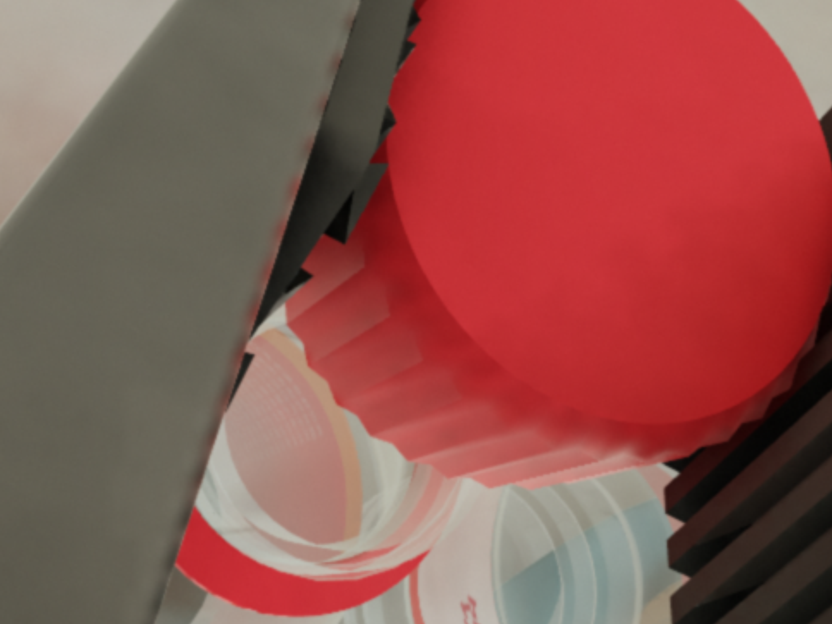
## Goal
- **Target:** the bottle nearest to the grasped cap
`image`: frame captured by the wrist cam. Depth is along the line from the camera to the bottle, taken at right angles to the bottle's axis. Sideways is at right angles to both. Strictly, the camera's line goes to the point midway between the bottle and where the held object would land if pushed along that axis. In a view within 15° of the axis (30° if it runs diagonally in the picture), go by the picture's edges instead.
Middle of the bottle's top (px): (358, 412)
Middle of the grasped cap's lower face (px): (496, 247)
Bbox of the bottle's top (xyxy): [204, 263, 497, 571]
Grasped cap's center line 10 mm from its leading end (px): (572, 200)
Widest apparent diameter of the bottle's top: 309 px
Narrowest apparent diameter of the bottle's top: 289 px
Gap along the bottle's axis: 30.3 mm
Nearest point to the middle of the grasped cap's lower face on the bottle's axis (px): (520, 343)
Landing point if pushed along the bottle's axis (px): (341, 339)
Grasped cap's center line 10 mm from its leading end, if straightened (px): (572, 202)
